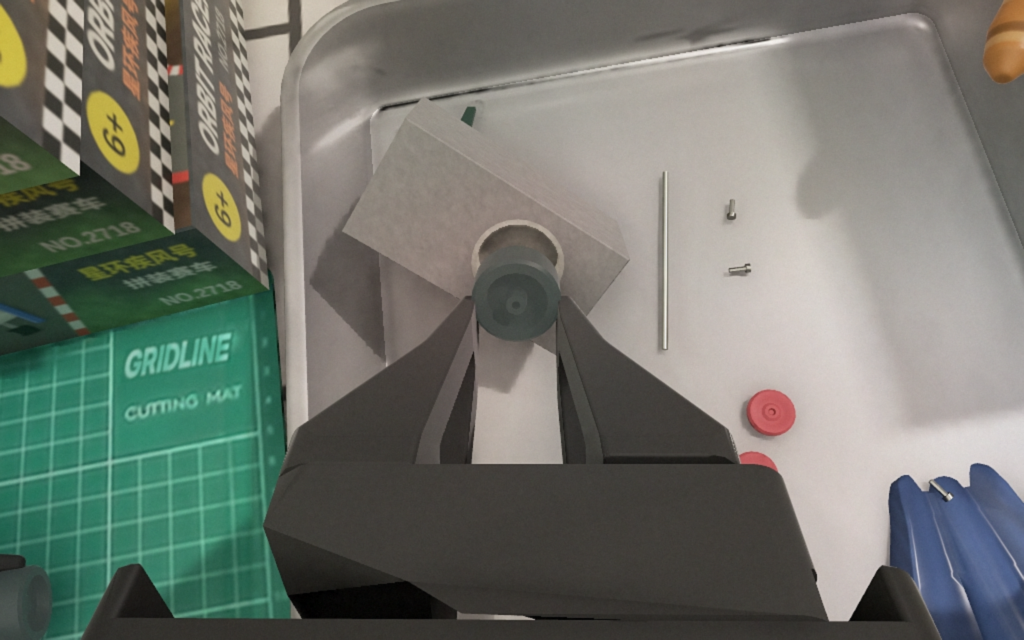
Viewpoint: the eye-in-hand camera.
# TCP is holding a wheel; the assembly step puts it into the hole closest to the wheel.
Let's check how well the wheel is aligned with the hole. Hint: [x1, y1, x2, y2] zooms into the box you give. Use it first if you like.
[410, 180, 600, 370]
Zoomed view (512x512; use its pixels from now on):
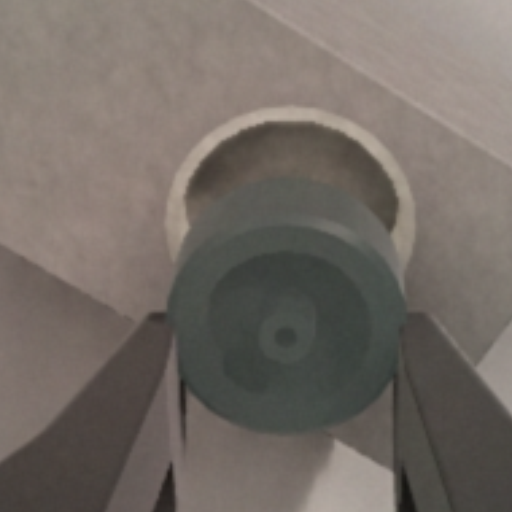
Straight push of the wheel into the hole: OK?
Yes. It's lined up and straight, so slide it straight in.
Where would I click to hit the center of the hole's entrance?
(290, 226)
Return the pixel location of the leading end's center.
(288, 283)
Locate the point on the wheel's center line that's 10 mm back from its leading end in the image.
(286, 326)
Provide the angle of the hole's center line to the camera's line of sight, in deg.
22
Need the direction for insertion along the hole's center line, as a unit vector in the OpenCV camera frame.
[0.02, -0.44, 0.90]
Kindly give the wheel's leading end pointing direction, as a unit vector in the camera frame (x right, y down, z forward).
[0.02, -0.42, 0.91]
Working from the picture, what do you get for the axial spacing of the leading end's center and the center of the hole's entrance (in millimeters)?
14
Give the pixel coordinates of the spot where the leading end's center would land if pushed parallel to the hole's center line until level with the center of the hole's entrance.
(290, 225)
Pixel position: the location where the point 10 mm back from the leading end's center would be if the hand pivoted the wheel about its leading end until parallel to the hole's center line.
(286, 329)
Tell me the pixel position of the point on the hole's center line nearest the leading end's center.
(287, 284)
